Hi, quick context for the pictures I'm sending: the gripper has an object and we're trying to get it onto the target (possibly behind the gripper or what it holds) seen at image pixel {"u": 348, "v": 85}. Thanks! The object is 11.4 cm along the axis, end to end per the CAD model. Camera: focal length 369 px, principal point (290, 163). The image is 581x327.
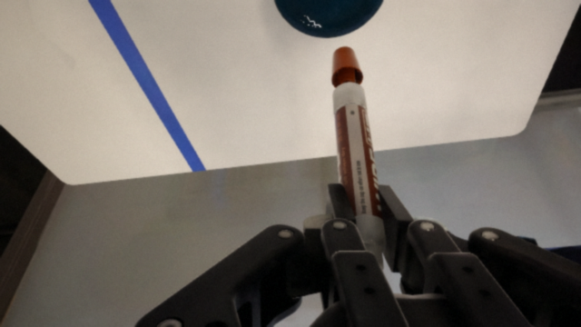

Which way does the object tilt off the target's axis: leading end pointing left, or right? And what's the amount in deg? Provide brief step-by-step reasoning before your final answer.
Leading end at (348, 94)
50 mm back along its center line: (356, 166)
If it were straight, that would be at (358, 164)
The difference has a component of 2.3 px left
At about 2.16 px/mm, that's 2.3 / 2.16 = 1.1 mm
Its back end leans asin(1.1 / 50) = 1° that way, so its leading end points right
So: Right, 1°

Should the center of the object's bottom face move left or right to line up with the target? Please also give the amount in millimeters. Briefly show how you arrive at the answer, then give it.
Leading end at (348, 94), target at (348, 85)
Gap along the axis ≈ 13.1 mm
Pushed straight on, it lands at (346, 79)
Its miss has a component of 1.1 px left
Scale that way ≈ 1.75 px/mm
Offset = 1.1 / 1.75 = 0.6 mm
So: Right, 0.6 mm

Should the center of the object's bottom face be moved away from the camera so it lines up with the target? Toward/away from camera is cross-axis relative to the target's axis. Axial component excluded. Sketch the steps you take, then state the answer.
Leading end at (348, 94), target at (348, 85)
Gap along the axis ≈ 13.1 mm
Pushed straight on, it lands at (346, 79)
Its miss has a component of 5.8 px toward the camera
Scale that way ≈ 1.36 px/mm
Offset = 5.8 / 1.36 = 4.3 mm
So: Yes

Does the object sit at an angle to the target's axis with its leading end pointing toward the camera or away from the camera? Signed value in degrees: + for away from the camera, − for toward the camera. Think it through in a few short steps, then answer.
Leading end at (348, 94)
50 mm back along its center line: (356, 166)
If it were straight, that would be at (358, 164)
The difference has a component of 1.8 px away from the camera
At about 1.32 px/mm, that's 1.8 / 1.32 = 1.4 mm
Its back end leans asin(1.4 / 50) = 2° that way, so its leading end points toward the camera
So: -2
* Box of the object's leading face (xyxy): [332, 81, 364, 106]
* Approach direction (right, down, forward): [0.00, -0.77, 0.64]
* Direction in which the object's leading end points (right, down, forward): [0.02, -0.79, 0.61]
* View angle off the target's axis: 39°
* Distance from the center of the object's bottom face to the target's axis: 4.3 mm
